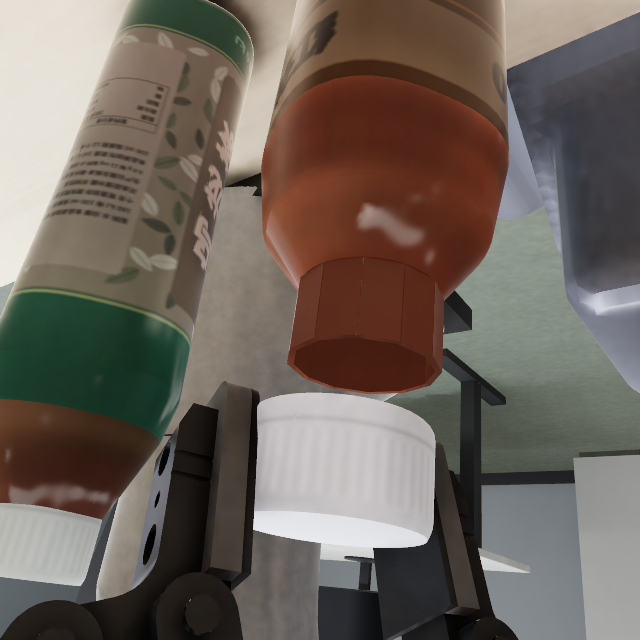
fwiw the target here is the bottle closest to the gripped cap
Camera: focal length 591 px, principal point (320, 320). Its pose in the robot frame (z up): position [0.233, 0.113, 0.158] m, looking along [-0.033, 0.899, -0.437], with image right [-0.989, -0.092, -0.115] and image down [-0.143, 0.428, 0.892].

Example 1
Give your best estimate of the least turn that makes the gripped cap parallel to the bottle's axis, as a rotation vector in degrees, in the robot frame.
[-2, 0, 0]
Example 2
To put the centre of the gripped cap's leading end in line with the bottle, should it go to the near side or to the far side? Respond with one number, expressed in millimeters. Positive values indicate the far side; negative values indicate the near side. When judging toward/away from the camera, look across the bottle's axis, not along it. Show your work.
Leading end at (339, 425), bottle at (362, 367)
Gap along the axis ≈ 13.0 mm
Pushed straight on, it lands at (345, 366)
Its miss has a component of 1.0 px to the far side
Scale that way ≈ 1.73 px/mm
Offset = 1.0 / 1.73 = 0.6 mm
Answer: -0.6
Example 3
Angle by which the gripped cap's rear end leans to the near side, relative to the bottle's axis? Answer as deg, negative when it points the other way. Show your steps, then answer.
Leading end at (339, 425)
20 mm back along its center line: (329, 526)
If it were straight, that would be at (329, 527)
The difference has a component of 0.4 px to the near side
At about 0.67 px/mm, that's 0.4 / 0.67 = 0.6 mm
Its rear end leans asin(0.6 / 20) = 2° that way, so its leading end points to the far side
Answer: +2
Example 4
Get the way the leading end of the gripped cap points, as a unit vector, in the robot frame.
[0.00, 0.03, -1.00]
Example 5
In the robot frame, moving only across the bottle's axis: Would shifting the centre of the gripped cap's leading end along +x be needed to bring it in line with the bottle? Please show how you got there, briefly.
Move right ≈ 3.6 mm, along [-0.99, -0.11, 0.00]
Move to the far side ≈ -0.6 mm, along [-0.11, 0.99, 0.00]
x: 3.6 × -0.99 + -0.6 × -0.11 = -3.5 mm
Answer: no
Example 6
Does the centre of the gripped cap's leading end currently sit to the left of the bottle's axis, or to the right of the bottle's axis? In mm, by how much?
left, 3.6 mm
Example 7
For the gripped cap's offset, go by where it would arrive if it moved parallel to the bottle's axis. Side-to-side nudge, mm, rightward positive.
3.6 mm
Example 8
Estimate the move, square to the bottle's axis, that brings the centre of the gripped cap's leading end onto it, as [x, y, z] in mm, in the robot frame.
[-3.6, -1.0, 0.0]
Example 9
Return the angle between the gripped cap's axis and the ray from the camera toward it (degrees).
72°
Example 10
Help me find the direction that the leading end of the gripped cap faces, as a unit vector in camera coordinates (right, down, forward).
[0.11, -0.88, 0.46]
